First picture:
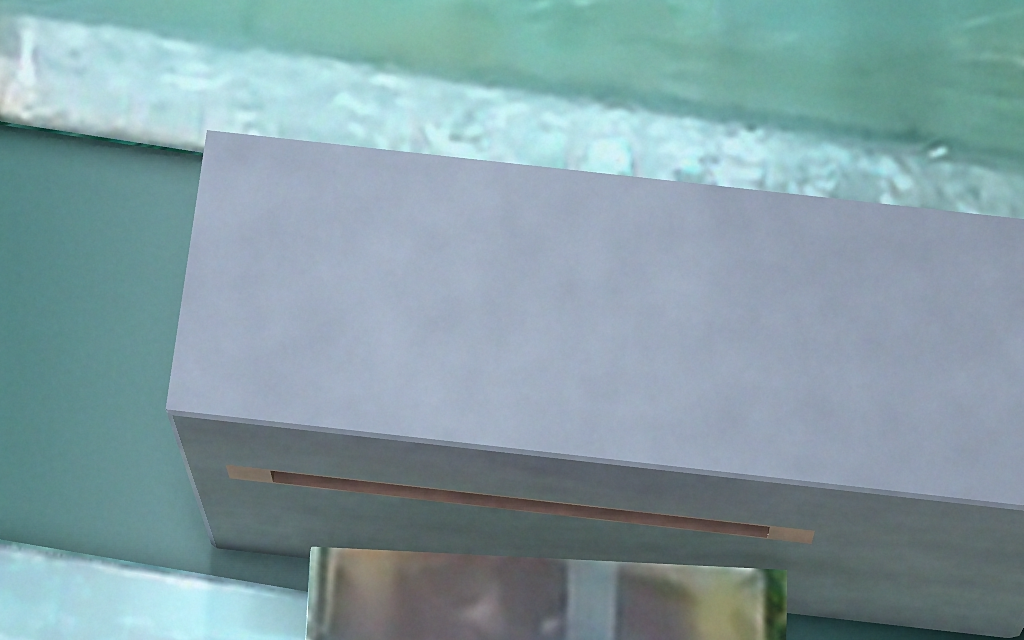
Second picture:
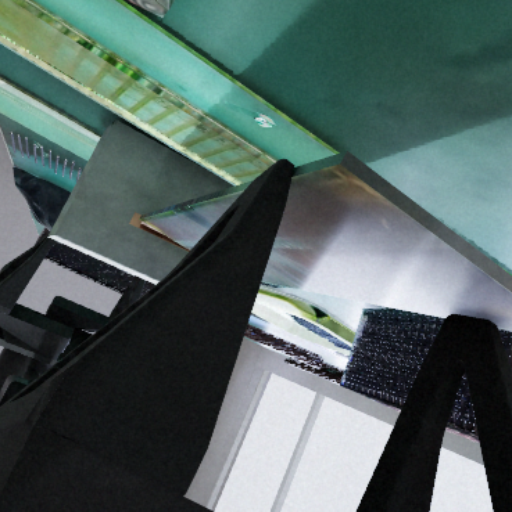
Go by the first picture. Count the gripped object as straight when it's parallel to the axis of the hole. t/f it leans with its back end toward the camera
true
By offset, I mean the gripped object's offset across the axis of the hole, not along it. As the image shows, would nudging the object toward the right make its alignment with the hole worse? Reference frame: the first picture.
Yes
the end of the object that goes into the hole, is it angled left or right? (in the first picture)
left
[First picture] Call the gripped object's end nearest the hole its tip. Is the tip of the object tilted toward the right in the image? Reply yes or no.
no
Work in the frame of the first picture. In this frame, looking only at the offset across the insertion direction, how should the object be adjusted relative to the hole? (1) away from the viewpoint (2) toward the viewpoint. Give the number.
1
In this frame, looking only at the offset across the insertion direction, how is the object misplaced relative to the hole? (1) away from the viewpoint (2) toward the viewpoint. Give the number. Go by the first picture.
2
